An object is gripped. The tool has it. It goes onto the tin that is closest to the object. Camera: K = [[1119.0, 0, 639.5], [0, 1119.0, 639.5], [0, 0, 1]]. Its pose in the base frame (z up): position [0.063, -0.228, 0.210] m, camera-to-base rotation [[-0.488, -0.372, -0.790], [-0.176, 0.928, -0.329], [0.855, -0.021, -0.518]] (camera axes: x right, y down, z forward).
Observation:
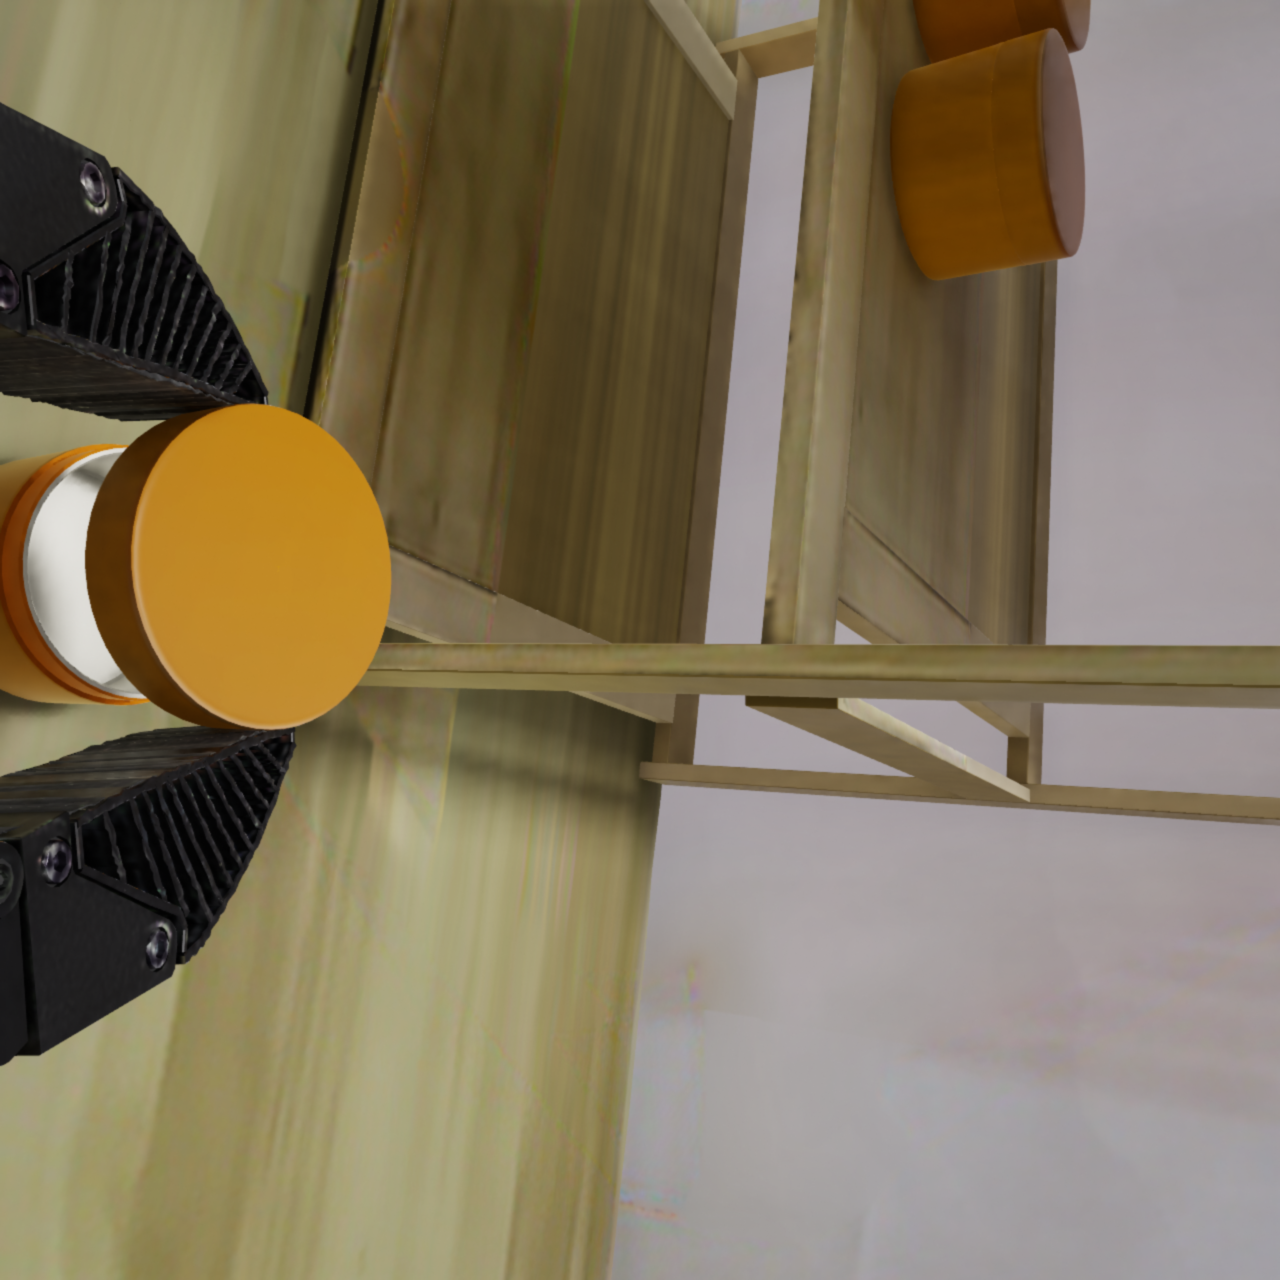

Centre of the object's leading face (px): [232, 570]
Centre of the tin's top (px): [146, 573]
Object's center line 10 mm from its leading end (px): [274, 568]
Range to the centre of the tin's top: 24.0 cm
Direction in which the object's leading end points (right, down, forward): [-0.86, 0.01, 0.52]
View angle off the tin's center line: 35°
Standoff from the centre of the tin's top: 43.5 mm
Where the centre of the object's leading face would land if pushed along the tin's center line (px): [75, 583]
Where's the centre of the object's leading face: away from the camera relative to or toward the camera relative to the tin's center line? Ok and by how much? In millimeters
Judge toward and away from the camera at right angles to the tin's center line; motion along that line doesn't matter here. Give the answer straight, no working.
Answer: Toward, 14.8 mm
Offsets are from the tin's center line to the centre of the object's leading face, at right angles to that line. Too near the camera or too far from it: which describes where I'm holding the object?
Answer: Too near the camera.
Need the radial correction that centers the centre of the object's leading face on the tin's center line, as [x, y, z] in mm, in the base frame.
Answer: [-12.6, -7.8, 0.0]
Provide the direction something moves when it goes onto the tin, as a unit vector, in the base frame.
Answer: [0.00, 0.00, -1.00]
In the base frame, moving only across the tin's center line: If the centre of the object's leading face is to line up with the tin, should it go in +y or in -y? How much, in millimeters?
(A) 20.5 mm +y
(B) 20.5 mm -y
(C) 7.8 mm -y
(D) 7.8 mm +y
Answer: C
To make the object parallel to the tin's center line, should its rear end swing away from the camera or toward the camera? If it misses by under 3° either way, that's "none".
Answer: none
